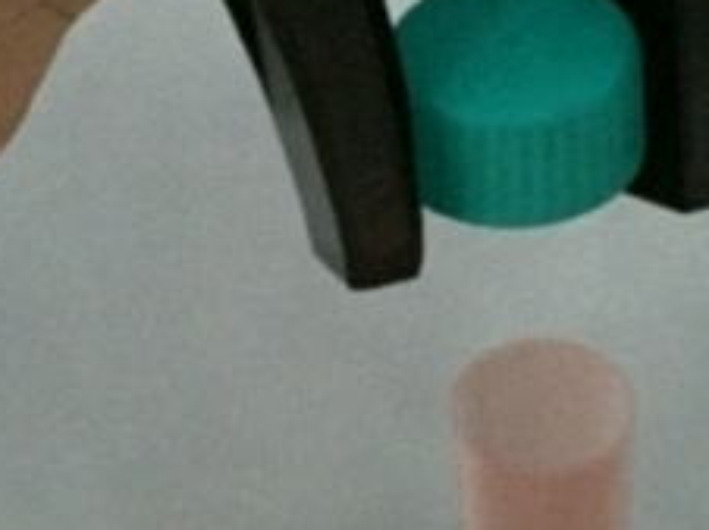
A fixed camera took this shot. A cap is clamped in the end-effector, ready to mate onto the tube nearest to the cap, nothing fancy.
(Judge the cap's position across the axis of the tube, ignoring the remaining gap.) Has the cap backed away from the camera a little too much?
Yes
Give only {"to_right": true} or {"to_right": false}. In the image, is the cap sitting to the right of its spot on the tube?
{"to_right": false}
